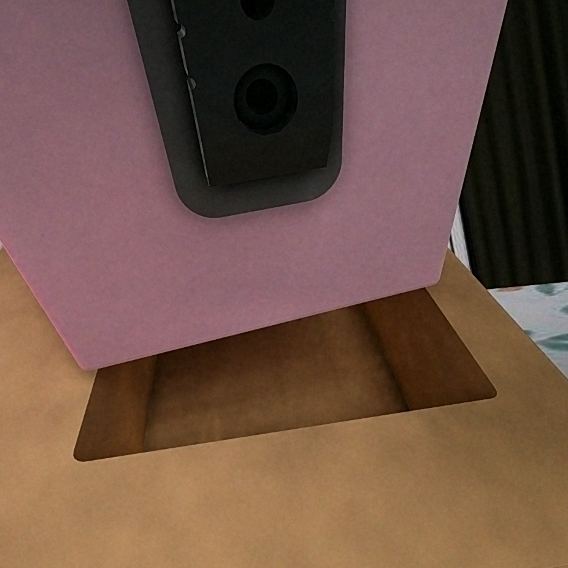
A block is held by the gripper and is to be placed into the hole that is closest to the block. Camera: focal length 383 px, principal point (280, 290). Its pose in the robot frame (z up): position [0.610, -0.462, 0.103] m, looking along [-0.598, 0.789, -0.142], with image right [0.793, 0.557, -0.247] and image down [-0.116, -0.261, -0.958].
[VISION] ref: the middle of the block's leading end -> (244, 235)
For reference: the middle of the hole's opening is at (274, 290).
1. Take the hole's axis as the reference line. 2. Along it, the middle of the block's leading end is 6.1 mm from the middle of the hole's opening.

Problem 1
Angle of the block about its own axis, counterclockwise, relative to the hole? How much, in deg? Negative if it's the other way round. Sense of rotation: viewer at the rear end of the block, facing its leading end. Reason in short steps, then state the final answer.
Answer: Across its leading end, its midline runs from (105, 262) to (370, 211)
Matched to the hole, that would run from (107, 255) to (375, 217)
So it's rolled about 6° counterclockwise
=> 6

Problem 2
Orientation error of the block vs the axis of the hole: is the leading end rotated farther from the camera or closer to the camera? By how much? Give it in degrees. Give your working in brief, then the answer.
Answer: If it were straight, the block would be seen about 60° from end-on
It's seen about 60° from end-on
Its rear end leans 60 - 60 = 0°
=> 0°

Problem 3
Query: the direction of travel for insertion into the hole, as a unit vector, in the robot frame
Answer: [-0.46, 0.29, -0.84]

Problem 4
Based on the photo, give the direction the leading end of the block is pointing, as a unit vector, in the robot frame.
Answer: [-0.40, 0.33, -0.85]

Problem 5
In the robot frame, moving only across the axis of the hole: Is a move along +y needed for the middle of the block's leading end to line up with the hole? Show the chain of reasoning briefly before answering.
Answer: Move right ≈ 6.8 mm, along [0.76, 0.61, -0.21]
Move farther from the camera ≈ -15.6 mm, along [-0.45, 0.74, 0.50]
y: 6.8 × 0.61 + -15.6 × 0.74 = -7.4 mm
=> No

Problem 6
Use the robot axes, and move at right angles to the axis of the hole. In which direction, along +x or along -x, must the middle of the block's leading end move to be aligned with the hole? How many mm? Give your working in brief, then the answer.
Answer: Move right ≈ 6.8 mm, along [0.76, 0.61, -0.21]
Move farther from the camera ≈ -15.6 mm, along [-0.45, 0.74, 0.50]
x: 6.8 × 0.76 + -15.6 × -0.45 = 12.2 mm
=> +x, 12.2 mm

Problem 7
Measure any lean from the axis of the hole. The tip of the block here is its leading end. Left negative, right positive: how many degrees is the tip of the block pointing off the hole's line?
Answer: 5°

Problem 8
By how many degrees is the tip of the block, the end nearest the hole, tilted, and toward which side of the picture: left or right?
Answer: 5° to the right

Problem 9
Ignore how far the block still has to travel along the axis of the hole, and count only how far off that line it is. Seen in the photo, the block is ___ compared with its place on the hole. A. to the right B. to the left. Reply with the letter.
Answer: B

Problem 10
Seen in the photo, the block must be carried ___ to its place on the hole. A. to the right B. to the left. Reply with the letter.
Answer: A

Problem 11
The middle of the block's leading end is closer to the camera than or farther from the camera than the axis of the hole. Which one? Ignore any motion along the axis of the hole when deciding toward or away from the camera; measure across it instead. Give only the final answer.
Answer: Farther

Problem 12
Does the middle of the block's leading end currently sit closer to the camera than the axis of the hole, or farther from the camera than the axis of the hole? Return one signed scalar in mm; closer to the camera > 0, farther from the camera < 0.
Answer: -15.6

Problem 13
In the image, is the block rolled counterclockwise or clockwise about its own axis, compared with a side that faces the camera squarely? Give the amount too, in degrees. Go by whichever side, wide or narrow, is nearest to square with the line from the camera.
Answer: Counterclockwise, 5°
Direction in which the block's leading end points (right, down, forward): [0.08, 0.78, 0.62]
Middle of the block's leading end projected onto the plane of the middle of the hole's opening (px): (245, 255)
